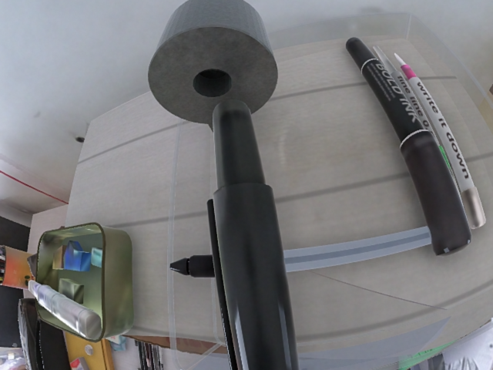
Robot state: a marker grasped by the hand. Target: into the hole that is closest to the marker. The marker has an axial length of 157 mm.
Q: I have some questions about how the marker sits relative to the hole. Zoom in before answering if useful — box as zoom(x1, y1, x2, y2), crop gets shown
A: zoom(100, 50, 310, 260)
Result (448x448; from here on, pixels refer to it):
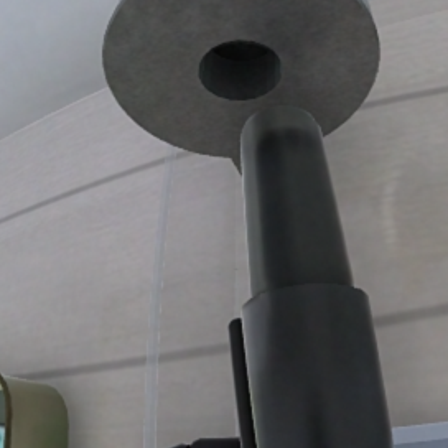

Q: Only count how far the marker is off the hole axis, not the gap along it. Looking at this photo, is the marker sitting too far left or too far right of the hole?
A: It's sitting too far right.

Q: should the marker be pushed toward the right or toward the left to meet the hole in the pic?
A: toward the left

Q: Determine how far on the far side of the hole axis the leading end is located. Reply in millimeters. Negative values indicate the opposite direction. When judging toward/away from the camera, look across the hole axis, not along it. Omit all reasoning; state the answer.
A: +3.4

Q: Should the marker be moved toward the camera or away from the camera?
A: toward the camera

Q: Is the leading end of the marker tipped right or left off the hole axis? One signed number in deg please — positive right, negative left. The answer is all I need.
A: -4

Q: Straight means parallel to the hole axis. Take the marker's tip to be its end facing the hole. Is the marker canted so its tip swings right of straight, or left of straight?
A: Left

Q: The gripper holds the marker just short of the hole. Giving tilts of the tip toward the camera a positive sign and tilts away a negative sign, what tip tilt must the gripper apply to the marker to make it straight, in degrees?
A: -3°

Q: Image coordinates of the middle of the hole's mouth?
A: (240, 71)

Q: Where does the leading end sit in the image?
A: (278, 123)

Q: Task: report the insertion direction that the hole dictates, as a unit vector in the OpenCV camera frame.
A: [-0.07, -0.91, 0.41]

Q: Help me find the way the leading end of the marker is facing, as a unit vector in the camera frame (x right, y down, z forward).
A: [-0.14, -0.92, 0.36]

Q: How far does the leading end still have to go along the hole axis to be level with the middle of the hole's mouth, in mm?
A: 9.6 mm

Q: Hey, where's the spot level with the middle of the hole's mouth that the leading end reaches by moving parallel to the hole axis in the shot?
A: (277, 85)
